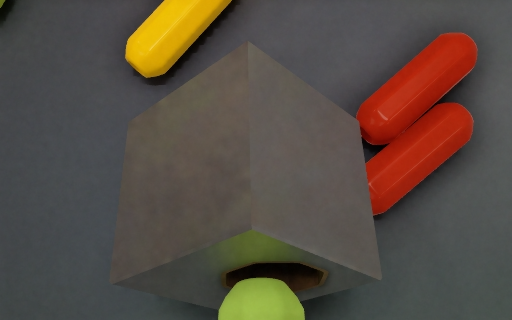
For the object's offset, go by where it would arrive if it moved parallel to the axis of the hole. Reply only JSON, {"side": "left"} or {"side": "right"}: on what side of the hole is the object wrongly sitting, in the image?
{"side": "left"}
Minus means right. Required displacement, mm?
-2.9 mm
